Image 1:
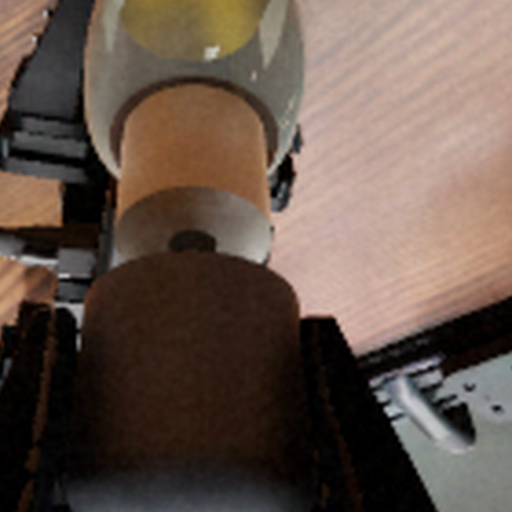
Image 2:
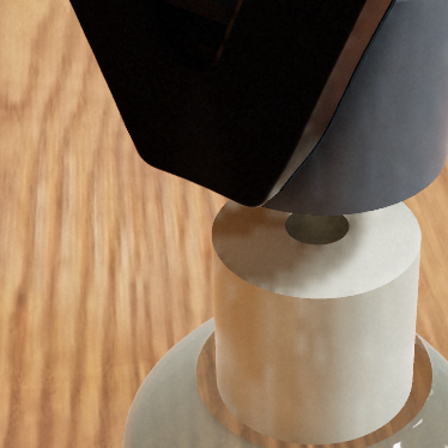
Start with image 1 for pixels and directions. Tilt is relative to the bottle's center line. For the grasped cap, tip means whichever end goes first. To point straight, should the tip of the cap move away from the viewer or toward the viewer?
away
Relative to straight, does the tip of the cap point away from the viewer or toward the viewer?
toward
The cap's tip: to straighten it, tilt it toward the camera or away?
Away, by 3.0°.
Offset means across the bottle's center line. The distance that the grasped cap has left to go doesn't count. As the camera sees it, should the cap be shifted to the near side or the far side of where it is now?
the far side
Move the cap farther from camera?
Yes
